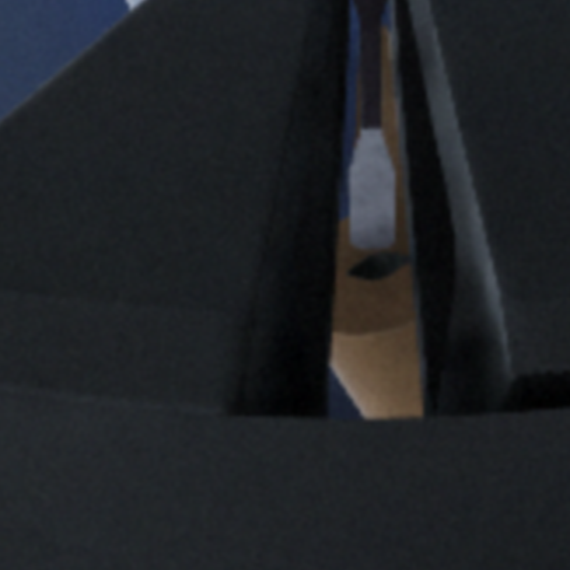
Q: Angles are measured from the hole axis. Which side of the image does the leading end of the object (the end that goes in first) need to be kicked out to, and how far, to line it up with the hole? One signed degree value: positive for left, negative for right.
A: -16°
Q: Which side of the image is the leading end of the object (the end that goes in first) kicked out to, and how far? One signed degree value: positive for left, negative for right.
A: 16°
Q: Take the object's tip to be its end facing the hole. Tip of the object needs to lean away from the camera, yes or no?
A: No
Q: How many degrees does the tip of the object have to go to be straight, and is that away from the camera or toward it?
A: 10°, toward the camera
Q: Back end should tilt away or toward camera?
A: away
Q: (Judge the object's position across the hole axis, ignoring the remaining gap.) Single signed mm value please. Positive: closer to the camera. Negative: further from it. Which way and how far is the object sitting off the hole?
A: -2.1
